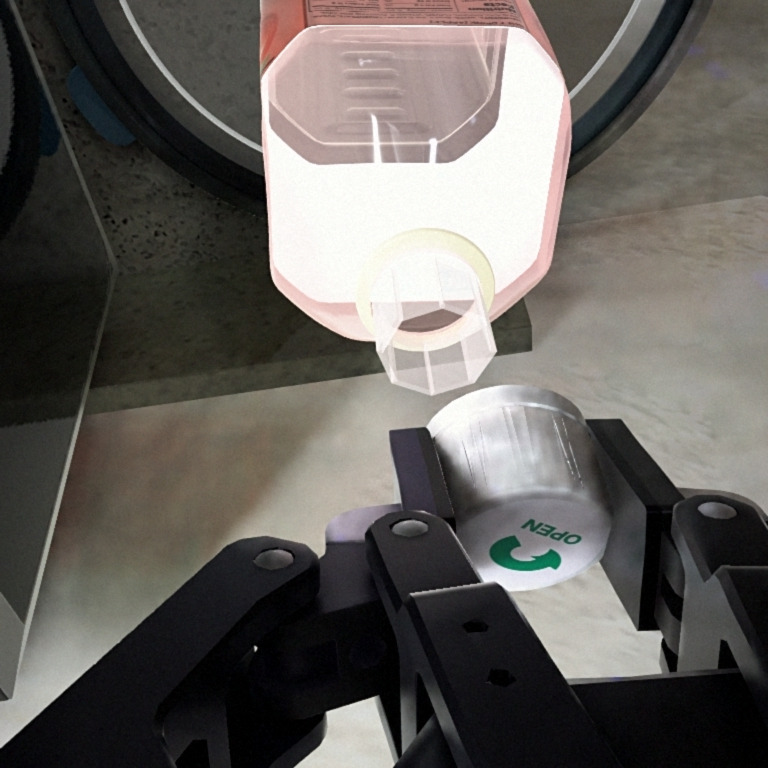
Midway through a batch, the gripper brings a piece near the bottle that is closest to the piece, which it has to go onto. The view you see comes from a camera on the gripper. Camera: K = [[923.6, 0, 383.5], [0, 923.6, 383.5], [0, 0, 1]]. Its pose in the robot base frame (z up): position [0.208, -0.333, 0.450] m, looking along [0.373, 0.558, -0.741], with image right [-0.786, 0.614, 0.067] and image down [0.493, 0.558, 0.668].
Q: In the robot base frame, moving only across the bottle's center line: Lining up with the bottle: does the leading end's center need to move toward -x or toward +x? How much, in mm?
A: +x, 8 mm

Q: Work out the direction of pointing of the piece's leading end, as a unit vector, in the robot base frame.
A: [-0.04, -0.05, -1.00]

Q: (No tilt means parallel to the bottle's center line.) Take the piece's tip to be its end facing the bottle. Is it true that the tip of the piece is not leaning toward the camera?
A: No

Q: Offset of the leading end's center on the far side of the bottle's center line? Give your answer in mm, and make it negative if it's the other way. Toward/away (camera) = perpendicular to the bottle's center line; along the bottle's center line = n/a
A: -1

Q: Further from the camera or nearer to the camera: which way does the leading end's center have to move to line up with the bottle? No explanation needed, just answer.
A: further

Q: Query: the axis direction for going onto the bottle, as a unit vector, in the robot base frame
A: [0.00, 0.00, -1.00]

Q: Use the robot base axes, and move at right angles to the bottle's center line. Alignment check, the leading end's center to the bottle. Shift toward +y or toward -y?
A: -y

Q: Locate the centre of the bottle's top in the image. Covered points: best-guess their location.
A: (437, 351)

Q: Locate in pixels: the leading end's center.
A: (501, 441)

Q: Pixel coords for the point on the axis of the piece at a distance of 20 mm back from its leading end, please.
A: (519, 531)

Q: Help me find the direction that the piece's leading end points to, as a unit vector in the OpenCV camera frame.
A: [-0.07, -0.71, 0.70]

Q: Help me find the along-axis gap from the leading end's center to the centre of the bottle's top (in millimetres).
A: 30 mm

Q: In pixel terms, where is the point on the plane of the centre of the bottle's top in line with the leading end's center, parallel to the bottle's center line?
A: (478, 339)
